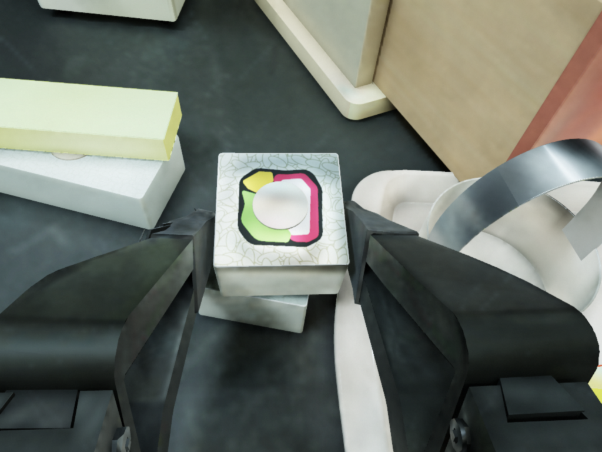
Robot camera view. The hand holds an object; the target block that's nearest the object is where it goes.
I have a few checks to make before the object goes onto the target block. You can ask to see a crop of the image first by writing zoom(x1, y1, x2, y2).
zoom(140, 120, 420, 400)
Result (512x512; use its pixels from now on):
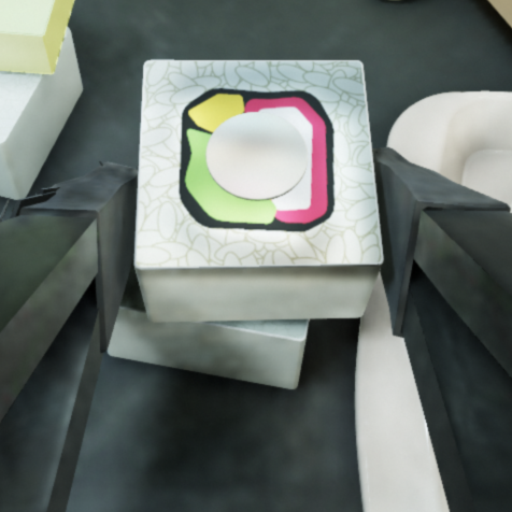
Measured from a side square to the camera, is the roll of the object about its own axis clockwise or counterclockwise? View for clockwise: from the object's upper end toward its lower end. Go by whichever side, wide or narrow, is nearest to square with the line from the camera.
Counterclockwise
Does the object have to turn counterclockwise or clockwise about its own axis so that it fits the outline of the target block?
Clockwise
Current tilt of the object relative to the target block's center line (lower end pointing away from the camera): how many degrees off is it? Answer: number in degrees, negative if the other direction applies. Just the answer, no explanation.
6
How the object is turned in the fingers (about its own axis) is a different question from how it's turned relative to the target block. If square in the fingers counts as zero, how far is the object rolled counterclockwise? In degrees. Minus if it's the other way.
1
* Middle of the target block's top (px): (220, 231)
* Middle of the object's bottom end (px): (254, 222)
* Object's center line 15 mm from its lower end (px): (256, 181)
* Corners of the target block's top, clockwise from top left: (145, 136), (336, 169), (306, 341), (88, 301)
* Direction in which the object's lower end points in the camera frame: [-0.06, 0.48, 0.88]
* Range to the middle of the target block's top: 15.5 cm
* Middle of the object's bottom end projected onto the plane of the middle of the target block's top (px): (253, 232)
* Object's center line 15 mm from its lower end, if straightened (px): (256, 173)
